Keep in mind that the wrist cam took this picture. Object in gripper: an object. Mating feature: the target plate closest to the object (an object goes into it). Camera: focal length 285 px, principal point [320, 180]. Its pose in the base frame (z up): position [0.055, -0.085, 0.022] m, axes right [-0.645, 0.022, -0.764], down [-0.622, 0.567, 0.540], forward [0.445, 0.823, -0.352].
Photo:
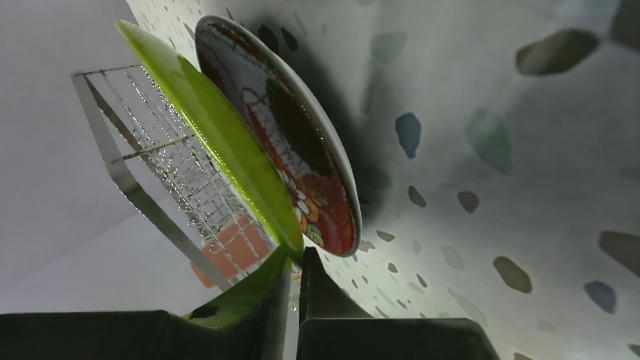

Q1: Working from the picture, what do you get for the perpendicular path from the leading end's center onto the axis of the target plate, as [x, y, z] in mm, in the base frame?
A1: [-4.3, 14.6, 0.0]

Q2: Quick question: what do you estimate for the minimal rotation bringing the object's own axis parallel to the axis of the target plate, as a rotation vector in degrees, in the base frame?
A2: [6, -1, 0]

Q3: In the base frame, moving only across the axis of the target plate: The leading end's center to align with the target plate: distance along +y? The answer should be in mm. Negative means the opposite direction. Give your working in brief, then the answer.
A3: Move down in the image ≈ 12.8 mm, along [-0.76, 0.65, 0.00]
Move farther from the camera ≈ 8.3 mm, along [0.65, 0.76, 0.00]
y: 12.8 × 0.65 + 8.3 × 0.76 = 14.6 mm
So: 14.6

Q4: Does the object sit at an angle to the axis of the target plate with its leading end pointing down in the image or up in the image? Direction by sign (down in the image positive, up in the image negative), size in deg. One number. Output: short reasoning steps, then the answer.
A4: Leading end at [245, 144]
10 mm back along its center line: [231, 153]
If it were straight, that would be at [230, 152]
The difference has a component of 0.9 px down in the image
At about 1.79 px/mm, that's 0.9 / 1.79 = 0.5 mm
Its rear end leans asin(0.5 / 10) = 3° that way, so its leading end points up in the image
So: -3

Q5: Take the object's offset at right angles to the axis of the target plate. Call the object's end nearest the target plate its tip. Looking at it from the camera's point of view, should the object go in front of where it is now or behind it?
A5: behind

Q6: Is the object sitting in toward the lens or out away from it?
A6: in

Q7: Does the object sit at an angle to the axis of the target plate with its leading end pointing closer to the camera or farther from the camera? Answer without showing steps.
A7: closer

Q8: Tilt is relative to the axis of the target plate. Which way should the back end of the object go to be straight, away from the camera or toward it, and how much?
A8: Toward the camera, 5 degrees.

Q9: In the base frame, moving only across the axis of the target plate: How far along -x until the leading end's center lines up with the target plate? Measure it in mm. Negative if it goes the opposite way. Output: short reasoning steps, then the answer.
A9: Move down in the image ≈ 12.8 mm, along [-0.76, 0.65, 0.00]
Move farther from the camera ≈ 8.3 mm, along [0.65, 0.76, 0.00]
x: 12.8 × -0.76 + 8.3 × 0.65 = -4.3 mm
So: 4.3

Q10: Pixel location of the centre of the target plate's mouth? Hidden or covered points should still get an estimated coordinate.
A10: [269, 155]

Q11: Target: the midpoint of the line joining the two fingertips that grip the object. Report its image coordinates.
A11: [299, 241]

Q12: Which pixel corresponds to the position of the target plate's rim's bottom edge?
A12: [329, 251]

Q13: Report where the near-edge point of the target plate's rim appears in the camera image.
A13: [316, 134]

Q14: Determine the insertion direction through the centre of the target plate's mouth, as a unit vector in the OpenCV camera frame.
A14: [0.76, -0.54, 0.35]

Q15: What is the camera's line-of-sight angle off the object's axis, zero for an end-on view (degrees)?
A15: 83 degrees

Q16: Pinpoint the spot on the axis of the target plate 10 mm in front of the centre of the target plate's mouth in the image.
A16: [255, 163]

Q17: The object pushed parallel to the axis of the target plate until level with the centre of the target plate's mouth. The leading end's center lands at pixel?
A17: [260, 135]
